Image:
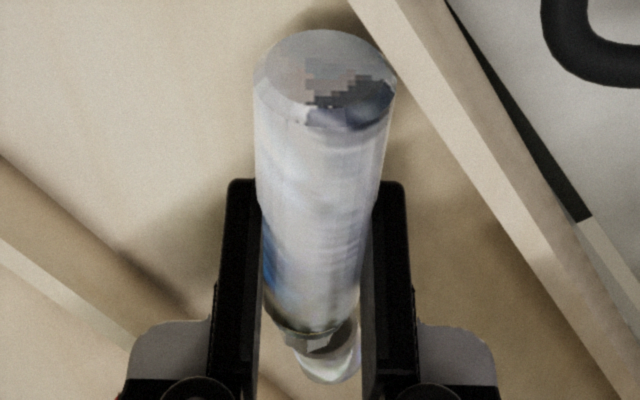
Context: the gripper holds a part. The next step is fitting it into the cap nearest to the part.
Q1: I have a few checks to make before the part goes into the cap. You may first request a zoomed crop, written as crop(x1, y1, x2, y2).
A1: crop(100, 100, 400, 400)
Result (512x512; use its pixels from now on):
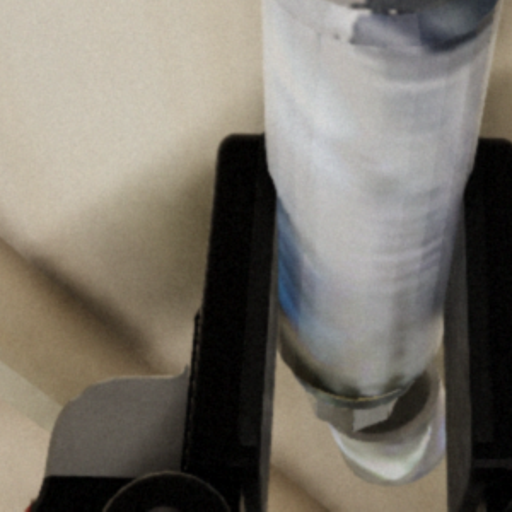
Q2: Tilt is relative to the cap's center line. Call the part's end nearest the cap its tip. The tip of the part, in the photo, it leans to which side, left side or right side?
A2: left
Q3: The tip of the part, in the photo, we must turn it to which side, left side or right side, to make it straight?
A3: right
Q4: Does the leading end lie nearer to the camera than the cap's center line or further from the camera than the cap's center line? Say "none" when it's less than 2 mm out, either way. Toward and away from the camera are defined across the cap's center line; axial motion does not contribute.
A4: Nearer
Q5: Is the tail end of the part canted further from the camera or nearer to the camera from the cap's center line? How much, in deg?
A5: Nearer, 9°
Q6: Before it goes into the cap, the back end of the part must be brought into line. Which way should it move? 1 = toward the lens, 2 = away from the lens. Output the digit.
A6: 2
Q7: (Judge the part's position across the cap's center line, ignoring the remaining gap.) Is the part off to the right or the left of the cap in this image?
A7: The left
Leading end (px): (351, 386)
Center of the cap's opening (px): (379, 388)
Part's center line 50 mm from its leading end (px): (369, 146)
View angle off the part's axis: 29°
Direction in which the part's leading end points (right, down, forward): [-0.05, 0.64, 0.77]
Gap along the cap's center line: 8.4 mm
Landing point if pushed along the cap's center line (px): (364, 419)
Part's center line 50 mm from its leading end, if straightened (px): (252, 125)
